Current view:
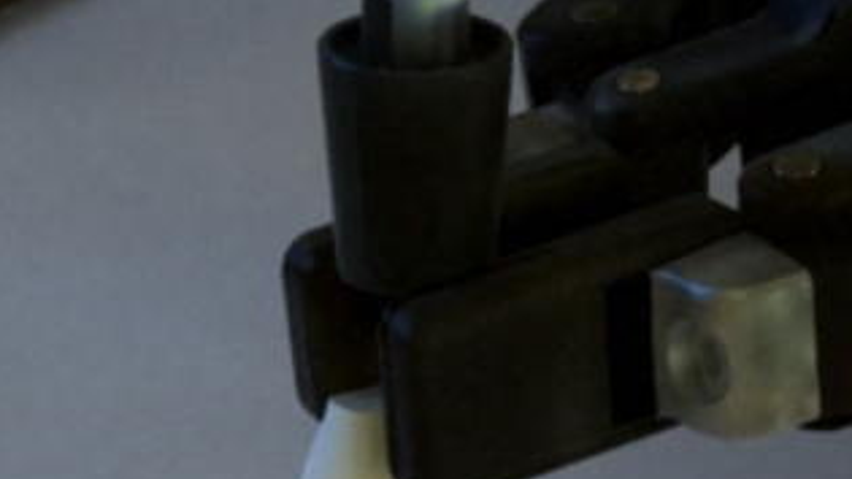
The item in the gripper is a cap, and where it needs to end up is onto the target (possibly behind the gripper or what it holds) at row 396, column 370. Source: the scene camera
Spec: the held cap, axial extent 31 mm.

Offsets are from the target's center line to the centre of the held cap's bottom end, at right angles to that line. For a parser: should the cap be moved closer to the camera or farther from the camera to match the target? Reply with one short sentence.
It should be moved farther from the camera.

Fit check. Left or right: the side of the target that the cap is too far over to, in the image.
Right
